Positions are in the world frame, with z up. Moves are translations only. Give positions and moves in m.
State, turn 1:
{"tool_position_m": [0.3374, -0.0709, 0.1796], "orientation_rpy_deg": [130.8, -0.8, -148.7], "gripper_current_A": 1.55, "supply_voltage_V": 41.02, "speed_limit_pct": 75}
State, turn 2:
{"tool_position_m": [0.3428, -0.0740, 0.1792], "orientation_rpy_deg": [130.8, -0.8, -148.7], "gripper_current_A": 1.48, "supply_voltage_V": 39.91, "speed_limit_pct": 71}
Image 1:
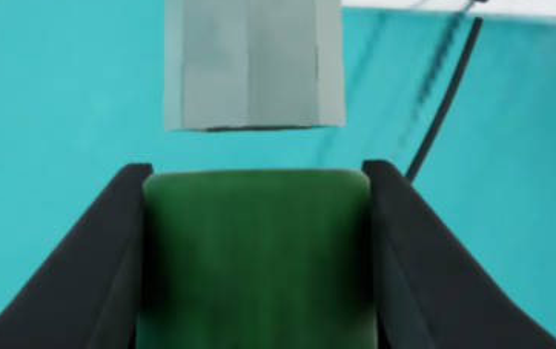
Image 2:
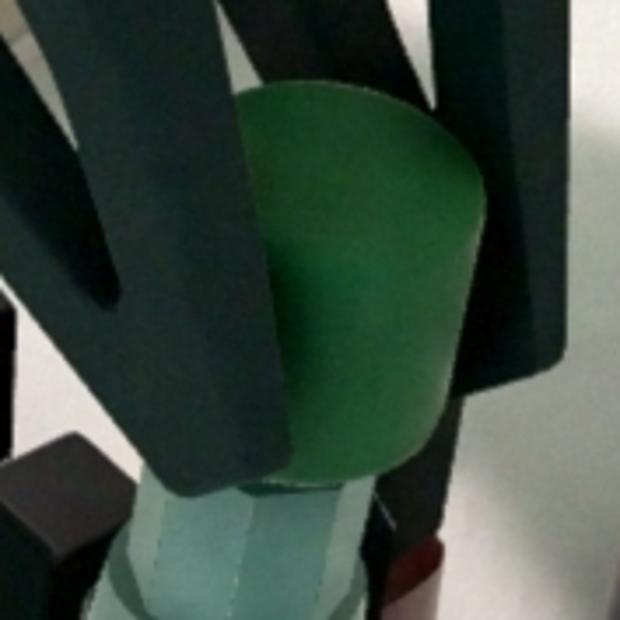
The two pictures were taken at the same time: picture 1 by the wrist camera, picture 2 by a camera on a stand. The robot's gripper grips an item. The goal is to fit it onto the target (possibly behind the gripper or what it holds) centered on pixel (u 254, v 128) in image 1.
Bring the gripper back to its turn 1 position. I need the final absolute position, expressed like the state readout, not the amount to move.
[0.3374, -0.0709, 0.1796]

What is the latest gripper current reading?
1.48 A
